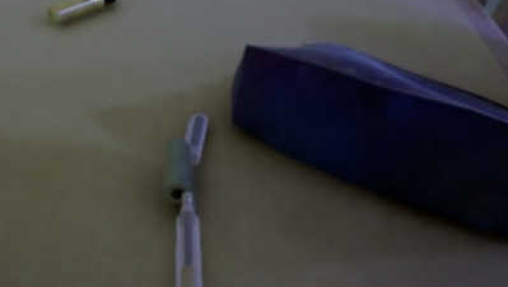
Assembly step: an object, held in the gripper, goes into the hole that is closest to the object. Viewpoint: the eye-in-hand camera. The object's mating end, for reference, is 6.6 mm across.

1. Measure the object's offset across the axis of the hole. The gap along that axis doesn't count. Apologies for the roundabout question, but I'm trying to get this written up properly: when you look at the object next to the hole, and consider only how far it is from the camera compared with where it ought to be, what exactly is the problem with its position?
It's too close to the camera
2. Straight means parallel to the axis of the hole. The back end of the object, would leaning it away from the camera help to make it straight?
Yes
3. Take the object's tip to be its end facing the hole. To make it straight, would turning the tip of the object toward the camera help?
Yes
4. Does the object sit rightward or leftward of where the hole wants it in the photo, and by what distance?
Rightward, 4.6 mm
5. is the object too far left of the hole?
no
